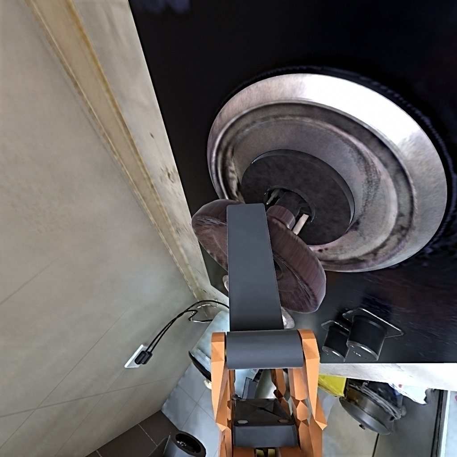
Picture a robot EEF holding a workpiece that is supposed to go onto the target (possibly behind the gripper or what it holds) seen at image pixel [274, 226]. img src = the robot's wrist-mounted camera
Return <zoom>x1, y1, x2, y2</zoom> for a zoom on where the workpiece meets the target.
<zoom>190, 120, 400, 330</zoom>
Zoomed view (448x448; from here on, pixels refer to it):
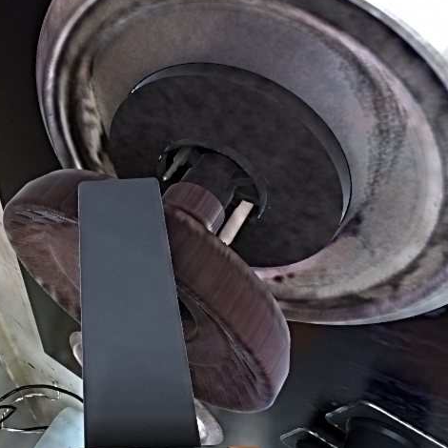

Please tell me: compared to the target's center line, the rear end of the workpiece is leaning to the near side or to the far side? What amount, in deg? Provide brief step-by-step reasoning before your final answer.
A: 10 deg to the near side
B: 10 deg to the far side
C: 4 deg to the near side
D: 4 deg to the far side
Leading end at [145, 277]
10 mm back along its center line: [132, 296]
If it were straight, that would be at [132, 295]
The difference has a component of 0.7 px to the far side
At about 1.0 px/mm, that's 0.7 / 1.0 = 0.7 mm
Its rear end leans asin(0.7 / 10) = 4° that way, so its leading end points to the near side
Final answer: D

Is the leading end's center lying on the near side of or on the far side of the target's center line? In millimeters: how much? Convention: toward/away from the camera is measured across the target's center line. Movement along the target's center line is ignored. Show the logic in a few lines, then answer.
Leading end at [145, 277], target at [180, 226]
Gap along the axis ≈ 30.1 mm
Pushed straight on, it lands at [180, 226]
Its miss has a component of 0.3 px to the far side
Scale that way ≈ 1.3 px/mm
Offset = 0.3 / 1.3 = 0.2 mm
Final answer: 0.2 mm to the far side

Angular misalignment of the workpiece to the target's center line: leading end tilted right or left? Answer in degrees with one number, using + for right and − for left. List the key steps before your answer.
Leading end at [145, 277]
10 mm back along its center line: [132, 296]
If it were straight, that would be at [132, 295]
The difference has a component of 0.6 px left
At about 2.55 px/mm, that's 0.6 / 2.55 = 0.2 mm
Its rear end leans asin(0.2 / 10) = 1° that way, so its leading end points right
Final answer: 1

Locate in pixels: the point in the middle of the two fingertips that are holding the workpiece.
[117, 230]

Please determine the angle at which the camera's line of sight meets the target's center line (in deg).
56

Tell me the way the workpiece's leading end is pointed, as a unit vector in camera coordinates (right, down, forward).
[0.60, -0.71, 0.37]

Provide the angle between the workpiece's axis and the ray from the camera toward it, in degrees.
68

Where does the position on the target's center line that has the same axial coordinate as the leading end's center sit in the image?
[145, 277]
